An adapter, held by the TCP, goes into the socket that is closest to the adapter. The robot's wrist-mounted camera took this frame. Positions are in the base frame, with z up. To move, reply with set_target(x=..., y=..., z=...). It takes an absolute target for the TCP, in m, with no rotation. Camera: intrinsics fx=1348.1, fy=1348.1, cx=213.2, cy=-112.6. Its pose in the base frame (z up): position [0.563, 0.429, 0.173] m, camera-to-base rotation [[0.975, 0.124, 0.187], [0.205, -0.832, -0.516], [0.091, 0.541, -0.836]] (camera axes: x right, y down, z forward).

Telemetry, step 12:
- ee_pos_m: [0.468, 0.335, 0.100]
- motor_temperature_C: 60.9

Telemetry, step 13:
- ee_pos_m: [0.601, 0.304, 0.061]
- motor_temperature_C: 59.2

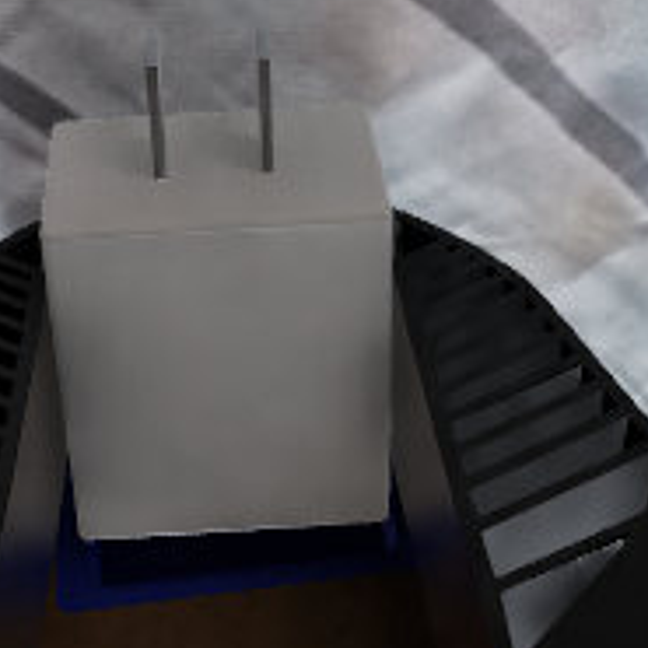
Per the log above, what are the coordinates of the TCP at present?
[0.601, 0.304, 0.061]

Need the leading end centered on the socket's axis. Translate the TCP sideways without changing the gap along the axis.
set_target(x=0.601, y=0.304, z=0.061)

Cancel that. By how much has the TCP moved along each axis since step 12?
[0.133, -0.031, -0.039]
